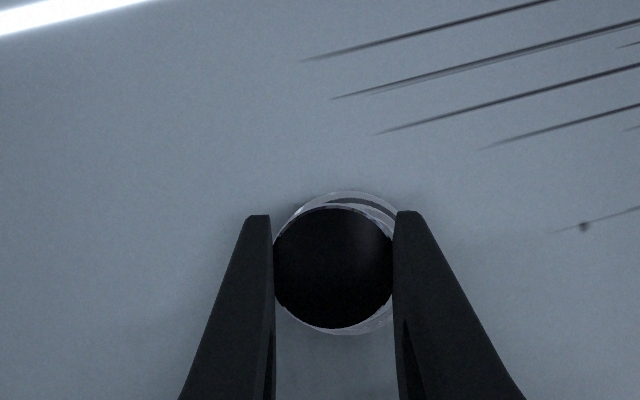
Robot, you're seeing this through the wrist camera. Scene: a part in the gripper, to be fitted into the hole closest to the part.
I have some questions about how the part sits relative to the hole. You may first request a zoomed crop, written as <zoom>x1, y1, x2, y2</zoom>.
<zoom>140, 50, 460, 370</zoom>
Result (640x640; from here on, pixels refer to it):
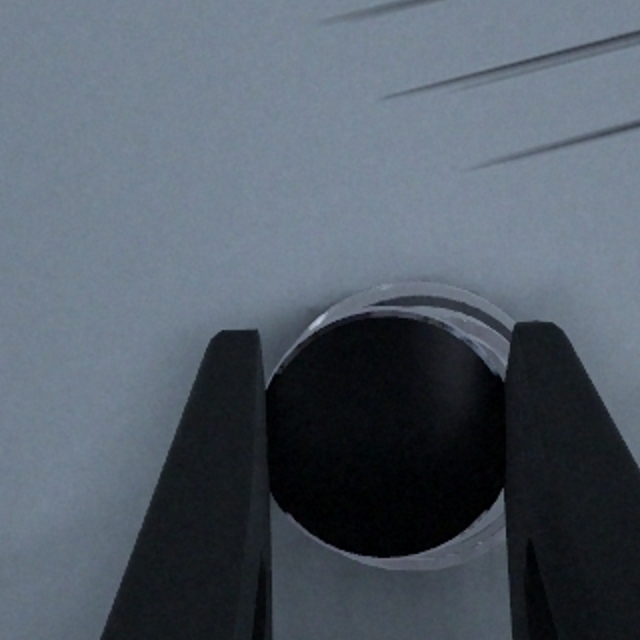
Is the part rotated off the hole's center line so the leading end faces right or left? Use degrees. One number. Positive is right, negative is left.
6
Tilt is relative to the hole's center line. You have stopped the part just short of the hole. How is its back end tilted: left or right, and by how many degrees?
Left, 6°
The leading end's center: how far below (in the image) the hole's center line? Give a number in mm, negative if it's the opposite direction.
-8.2
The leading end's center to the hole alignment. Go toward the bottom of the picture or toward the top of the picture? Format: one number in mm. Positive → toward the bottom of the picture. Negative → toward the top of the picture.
8.2
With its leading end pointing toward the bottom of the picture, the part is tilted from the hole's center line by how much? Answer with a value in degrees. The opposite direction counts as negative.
0
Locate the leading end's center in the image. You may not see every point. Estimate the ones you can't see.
(385, 428)
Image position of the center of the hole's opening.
(426, 445)
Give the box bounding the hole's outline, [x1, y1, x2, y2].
[311, 332, 538, 555]
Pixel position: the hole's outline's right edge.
(539, 441)
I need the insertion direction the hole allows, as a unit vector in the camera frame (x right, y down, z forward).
[-0.13, -0.17, 0.98]
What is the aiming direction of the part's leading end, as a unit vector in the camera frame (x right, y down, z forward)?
[-0.02, -0.18, 0.98]
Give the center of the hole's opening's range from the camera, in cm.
14.1 cm
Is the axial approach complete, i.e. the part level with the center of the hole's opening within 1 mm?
No
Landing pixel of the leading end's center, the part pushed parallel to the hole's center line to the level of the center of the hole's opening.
(346, 364)
